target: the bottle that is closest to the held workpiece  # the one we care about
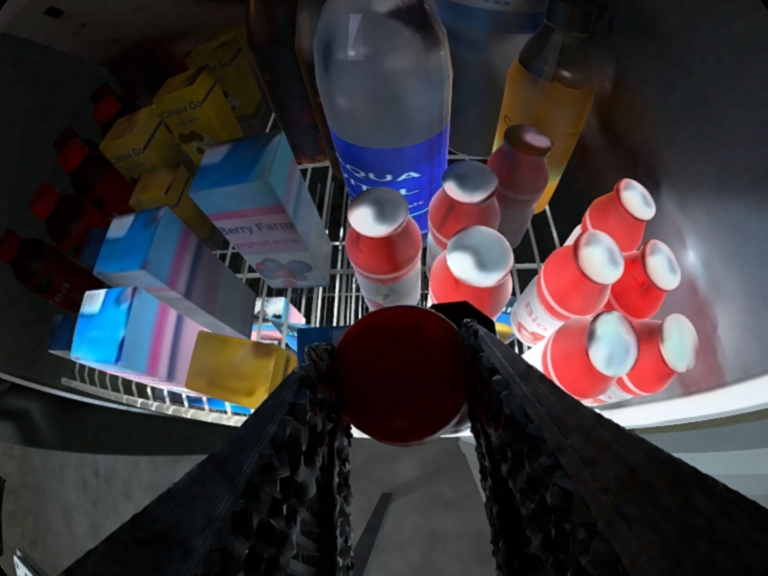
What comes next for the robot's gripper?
Tilt the held workpiece's back end 2.1° right and 2.9° down in the image, pivoting on its leading end. Move the held workpiece 0.0130 m right and 0.0109 m up in the image. Then guide it straight on.

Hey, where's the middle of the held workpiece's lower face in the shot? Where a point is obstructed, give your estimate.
(405, 383)

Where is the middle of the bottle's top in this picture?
(454, 342)

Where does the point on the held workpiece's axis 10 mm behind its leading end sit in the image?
(402, 375)

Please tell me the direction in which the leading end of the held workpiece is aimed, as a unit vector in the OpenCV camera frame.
[0.13, 0.45, 0.89]

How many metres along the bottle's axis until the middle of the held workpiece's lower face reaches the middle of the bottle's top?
0.0037 m

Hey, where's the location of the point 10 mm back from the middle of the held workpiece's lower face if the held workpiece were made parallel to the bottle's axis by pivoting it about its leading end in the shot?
(404, 377)

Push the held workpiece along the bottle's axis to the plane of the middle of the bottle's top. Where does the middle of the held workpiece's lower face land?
(405, 385)
